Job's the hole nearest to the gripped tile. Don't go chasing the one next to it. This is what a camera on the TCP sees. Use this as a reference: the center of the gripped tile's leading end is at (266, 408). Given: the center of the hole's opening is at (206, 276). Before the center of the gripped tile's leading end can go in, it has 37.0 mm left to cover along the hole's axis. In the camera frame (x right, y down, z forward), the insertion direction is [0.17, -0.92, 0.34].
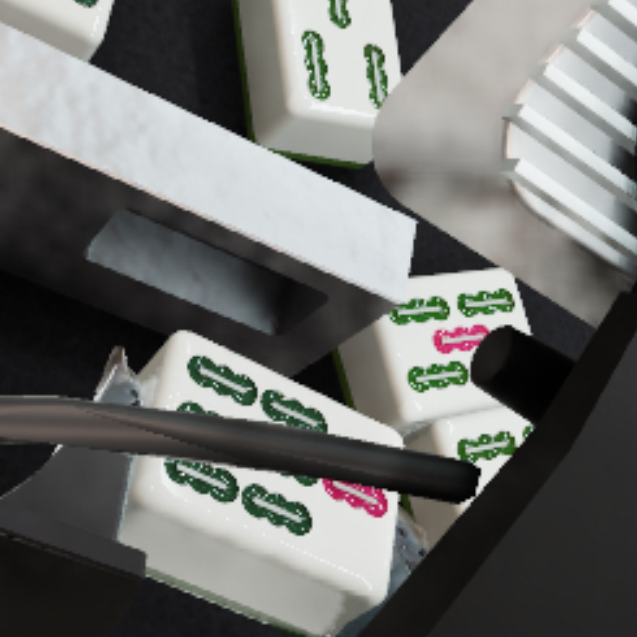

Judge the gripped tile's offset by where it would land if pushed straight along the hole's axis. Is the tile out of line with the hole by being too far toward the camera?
Yes
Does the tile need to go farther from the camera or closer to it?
Farther from the camera, by 25.7 mm.
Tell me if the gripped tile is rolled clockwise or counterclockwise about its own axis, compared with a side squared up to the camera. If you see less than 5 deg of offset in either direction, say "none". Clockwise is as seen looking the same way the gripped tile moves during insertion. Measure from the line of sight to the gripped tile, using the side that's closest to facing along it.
Clockwise
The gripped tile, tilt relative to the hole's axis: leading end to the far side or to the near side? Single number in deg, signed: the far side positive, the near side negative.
12
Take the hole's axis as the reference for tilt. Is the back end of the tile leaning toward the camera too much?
Yes
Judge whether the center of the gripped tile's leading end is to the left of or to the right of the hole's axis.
Right
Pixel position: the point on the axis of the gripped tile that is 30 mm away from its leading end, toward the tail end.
(236, 561)
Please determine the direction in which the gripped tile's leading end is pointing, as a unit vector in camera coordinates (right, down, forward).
[0.15, -0.84, 0.52]
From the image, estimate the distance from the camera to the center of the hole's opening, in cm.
25.0 cm
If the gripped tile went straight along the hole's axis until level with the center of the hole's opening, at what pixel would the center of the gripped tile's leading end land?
(301, 222)
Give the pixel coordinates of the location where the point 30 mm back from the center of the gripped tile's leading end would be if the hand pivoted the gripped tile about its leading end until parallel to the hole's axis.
(234, 576)
